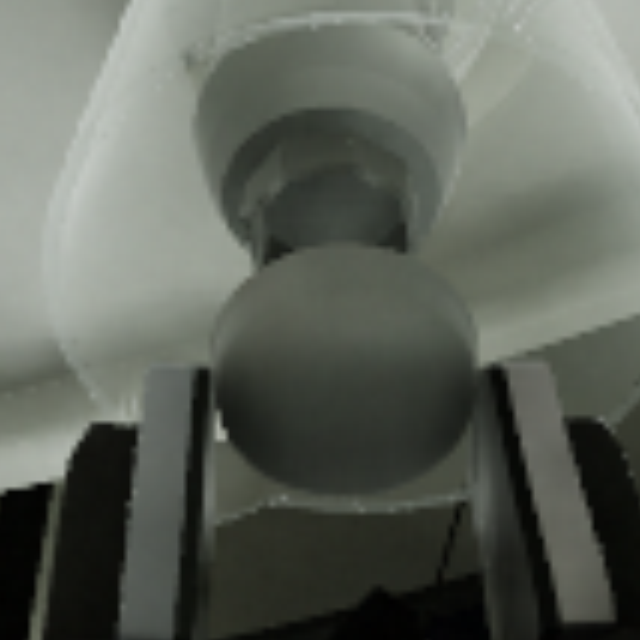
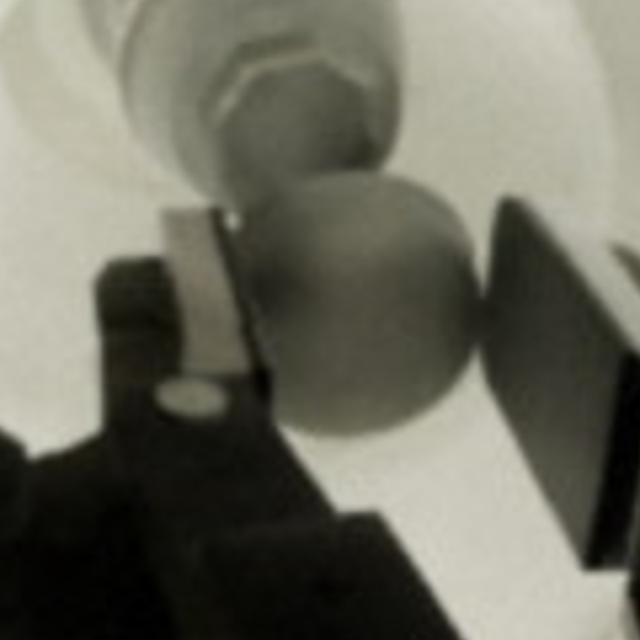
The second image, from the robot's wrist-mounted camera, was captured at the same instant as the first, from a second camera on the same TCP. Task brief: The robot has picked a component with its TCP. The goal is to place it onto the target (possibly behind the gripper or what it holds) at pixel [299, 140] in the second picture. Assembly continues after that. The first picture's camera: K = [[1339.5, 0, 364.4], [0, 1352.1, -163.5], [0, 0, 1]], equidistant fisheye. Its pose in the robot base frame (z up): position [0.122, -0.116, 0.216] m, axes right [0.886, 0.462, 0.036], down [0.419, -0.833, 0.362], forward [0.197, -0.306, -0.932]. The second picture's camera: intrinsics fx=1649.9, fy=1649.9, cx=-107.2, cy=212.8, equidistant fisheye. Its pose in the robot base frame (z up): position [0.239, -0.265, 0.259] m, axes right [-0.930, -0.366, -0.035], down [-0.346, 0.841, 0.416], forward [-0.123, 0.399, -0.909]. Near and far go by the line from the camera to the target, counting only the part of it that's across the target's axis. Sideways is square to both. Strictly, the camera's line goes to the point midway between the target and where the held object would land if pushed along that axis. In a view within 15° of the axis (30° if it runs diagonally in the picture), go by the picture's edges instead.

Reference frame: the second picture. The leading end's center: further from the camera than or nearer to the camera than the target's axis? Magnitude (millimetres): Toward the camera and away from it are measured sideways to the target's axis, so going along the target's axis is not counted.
Further, 4.6 mm
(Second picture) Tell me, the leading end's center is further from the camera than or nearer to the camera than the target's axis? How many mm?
Further, 4.6 mm
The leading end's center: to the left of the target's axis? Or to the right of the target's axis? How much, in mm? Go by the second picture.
Left, 2.9 mm
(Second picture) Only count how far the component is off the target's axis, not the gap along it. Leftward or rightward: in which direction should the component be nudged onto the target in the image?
Rightward
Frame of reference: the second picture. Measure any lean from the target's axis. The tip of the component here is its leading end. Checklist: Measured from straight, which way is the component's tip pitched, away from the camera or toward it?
The tip is pitched 7° toward the camera.
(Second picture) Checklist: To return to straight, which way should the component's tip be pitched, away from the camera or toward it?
The tip should be pitched 7° away from the camera.
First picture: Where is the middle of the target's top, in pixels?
[332, 235]
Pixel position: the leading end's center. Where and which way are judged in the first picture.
[343, 358]
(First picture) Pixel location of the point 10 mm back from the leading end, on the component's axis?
[347, 412]
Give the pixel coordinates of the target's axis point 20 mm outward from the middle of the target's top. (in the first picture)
[334, 338]
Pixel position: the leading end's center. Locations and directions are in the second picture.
[342, 291]
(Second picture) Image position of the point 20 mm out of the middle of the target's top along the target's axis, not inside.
[333, 209]
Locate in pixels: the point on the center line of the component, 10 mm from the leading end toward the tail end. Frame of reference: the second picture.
[360, 347]
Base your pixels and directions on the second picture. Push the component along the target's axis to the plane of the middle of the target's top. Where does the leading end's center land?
[292, 181]
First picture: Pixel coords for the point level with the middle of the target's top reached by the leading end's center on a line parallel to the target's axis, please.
[338, 202]
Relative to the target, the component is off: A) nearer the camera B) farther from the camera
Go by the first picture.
A
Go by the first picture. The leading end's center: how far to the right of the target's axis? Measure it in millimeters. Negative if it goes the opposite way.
0.9
